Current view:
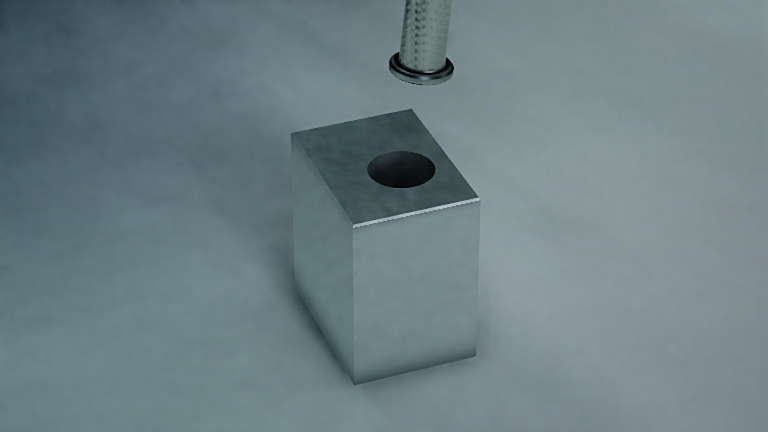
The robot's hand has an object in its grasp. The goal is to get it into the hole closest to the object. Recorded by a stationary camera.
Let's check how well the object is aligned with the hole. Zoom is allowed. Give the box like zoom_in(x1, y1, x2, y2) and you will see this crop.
zoom_in(260, 0, 560, 300)
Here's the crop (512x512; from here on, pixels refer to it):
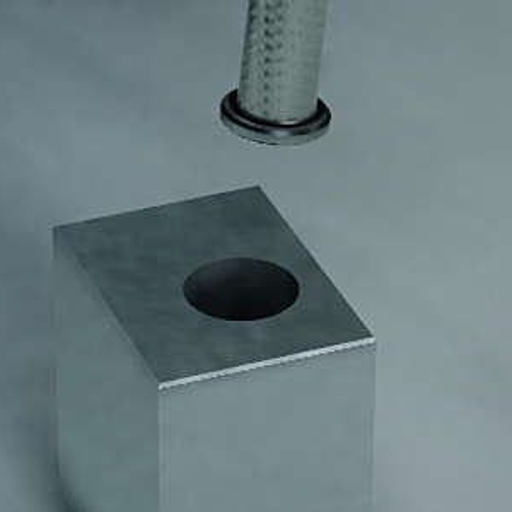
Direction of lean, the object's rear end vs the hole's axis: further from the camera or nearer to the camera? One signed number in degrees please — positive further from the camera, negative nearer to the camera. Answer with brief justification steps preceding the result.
Bottom at [274, 121]
10 mm back along its center line: [282, 54]
If it were straight, that would be at [275, 56]
The difference has a component of 2.4 px further from the camera
At about 3.68 px/mm, that's 2.4 / 3.68 = 0.7 mm
Its rear end leans asin(0.7 / 10) = 4° that way, so its bottom points nearer to the camera
Answer: 4
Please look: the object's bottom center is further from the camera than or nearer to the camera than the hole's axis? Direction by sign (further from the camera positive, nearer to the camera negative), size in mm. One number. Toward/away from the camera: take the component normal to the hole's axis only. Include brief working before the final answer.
Bottom at [274, 121], hole at [241, 289]
Gap along the axis ≈ 20.7 mm
Pushed straight in, it lands at [273, 251]
Its miss has a component of 38.2 px further from the camera
Scale that way ≈ 3.93 px/mm
Offset = 38.2 / 3.93 = 9.7 mm
Answer: 9.7
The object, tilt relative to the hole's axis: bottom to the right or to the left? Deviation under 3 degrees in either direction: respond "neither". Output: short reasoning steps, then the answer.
Bottom at [274, 121]
10 mm back along its center line: [282, 54]
If it were straight, that would be at [275, 56]
The difference has a component of 7.5 px to the right
At about 7.49 px/mm, that's 7.5 / 7.49 = 1.0 mm
Its rear end leans asin(1.0 / 10) = 6° that way, so its bottom points to the left
Answer: Left
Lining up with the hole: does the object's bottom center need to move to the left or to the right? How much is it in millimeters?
Left, 4.4 mm
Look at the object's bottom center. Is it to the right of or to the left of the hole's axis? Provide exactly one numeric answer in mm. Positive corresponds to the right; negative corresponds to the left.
4.4
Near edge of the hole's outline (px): [240, 321]
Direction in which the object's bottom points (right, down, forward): [-0.10, 0.86, 0.50]
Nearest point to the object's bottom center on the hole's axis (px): [241, 158]
